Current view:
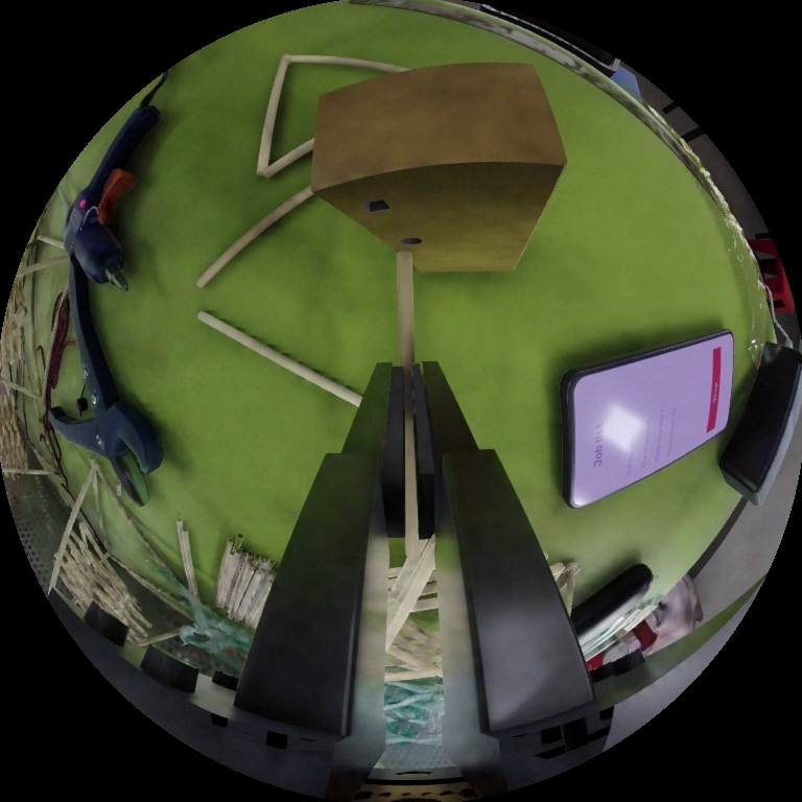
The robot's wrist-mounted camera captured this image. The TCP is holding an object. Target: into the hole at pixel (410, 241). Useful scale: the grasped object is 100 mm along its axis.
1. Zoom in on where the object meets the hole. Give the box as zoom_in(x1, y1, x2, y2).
zoom_in(330, 220, 500, 390)
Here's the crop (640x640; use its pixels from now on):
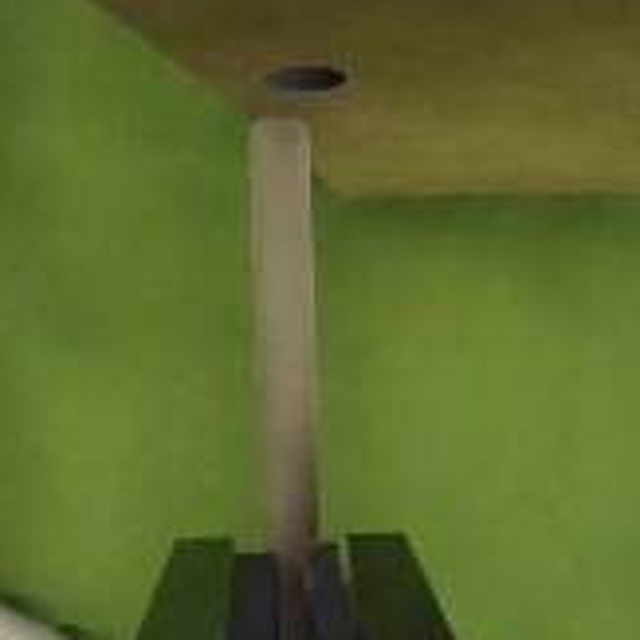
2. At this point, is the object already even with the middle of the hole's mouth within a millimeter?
Yes
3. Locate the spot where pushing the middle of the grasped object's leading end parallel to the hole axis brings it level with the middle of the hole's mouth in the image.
[278, 119]
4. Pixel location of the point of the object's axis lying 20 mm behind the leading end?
[286, 391]
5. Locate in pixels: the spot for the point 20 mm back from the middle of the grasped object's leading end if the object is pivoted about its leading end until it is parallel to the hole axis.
[288, 391]
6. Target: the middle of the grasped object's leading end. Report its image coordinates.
[278, 121]
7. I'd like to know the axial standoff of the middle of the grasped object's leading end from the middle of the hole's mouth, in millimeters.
0.2
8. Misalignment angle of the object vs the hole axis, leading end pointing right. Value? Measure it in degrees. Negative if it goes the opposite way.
0
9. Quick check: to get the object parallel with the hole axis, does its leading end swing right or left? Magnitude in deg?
0°
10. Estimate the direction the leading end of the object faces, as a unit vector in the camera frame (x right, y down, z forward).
[-0.03, -0.97, -0.23]
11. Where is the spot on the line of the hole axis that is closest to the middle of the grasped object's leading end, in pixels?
[303, 82]
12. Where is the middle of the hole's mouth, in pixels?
[302, 79]
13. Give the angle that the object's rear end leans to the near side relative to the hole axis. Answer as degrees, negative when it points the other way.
1
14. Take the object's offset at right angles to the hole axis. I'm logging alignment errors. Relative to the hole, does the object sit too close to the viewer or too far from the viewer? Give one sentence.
It sits too far from the viewer.
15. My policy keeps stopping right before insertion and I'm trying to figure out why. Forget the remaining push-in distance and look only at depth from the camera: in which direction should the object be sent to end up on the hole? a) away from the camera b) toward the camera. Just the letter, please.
b
